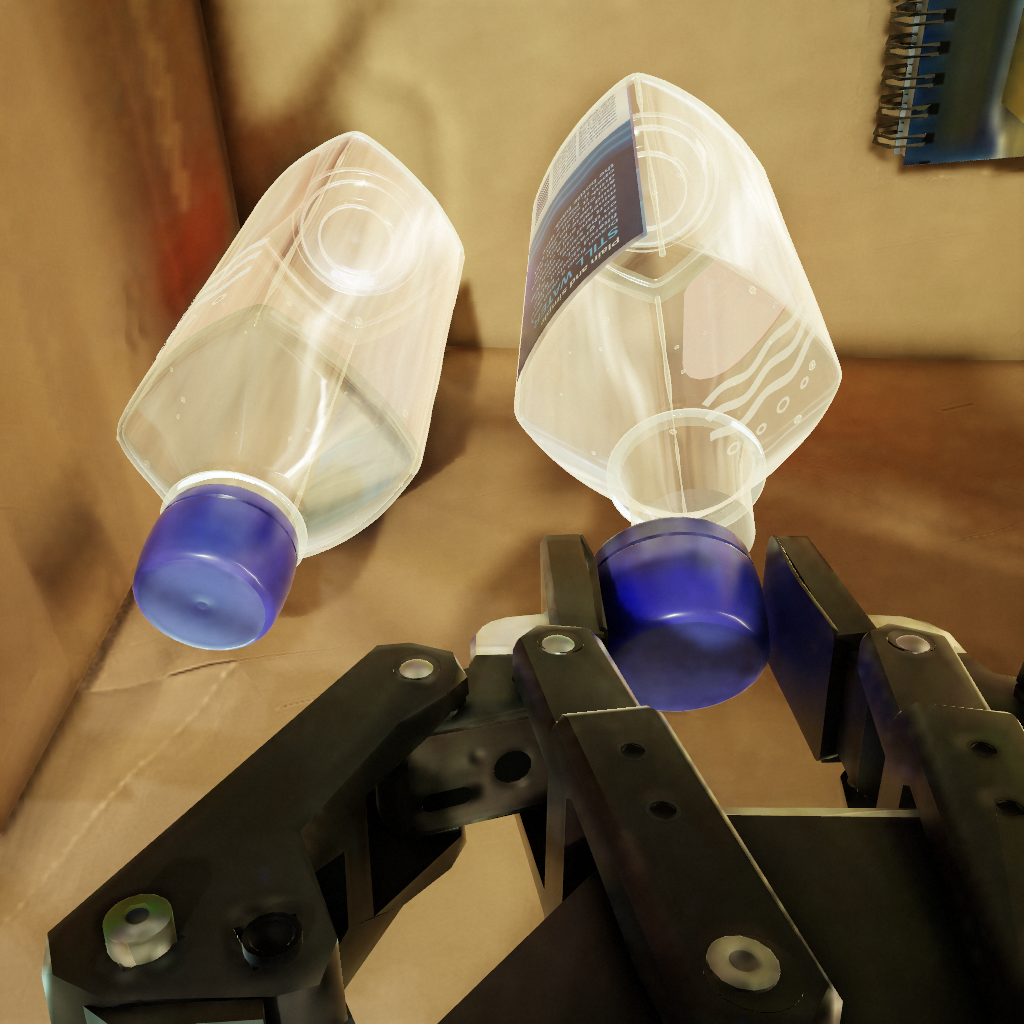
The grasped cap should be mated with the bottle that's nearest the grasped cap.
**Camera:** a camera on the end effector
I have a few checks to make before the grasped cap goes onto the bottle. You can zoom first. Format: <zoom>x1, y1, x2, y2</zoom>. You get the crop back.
<zoom>500, 450, 790, 740</zoom>
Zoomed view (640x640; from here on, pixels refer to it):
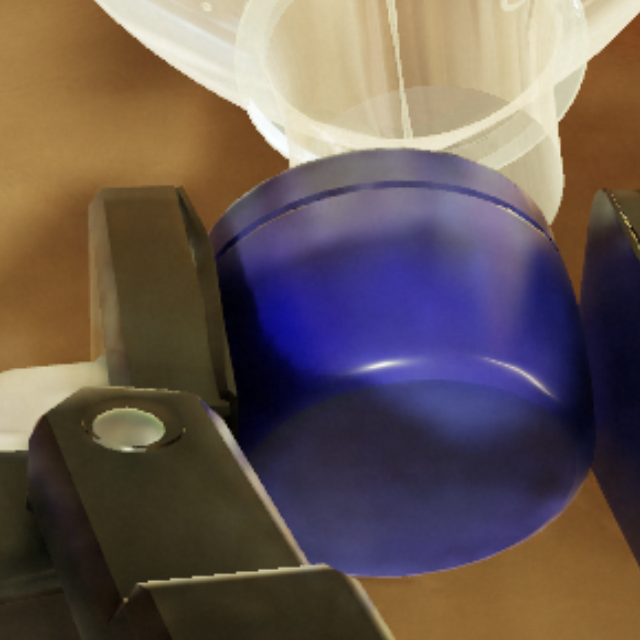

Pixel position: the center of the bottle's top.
[429, 190]

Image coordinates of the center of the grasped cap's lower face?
[370, 266]

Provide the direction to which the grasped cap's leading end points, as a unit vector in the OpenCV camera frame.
[-0.01, -0.71, 0.70]

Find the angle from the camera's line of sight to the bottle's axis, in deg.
41.5°

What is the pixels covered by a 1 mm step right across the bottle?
11.9

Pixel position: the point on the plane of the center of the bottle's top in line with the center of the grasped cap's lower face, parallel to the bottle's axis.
[363, 201]

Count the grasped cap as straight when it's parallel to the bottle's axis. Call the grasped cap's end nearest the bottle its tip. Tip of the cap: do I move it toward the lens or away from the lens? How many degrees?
Away from the lens, 6.6°

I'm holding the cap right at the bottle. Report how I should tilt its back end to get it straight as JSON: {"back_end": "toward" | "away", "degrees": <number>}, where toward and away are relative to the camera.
{"back_end": "toward", "degrees": 6.6}

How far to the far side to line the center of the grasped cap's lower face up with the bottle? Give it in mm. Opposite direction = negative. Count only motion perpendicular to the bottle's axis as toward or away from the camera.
-0.4

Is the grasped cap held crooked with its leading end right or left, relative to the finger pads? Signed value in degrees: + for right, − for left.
-0.6

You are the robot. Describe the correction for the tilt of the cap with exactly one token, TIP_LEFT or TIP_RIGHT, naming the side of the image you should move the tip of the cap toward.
TIP_RIGHT

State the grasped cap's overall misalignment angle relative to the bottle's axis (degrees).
7.1°
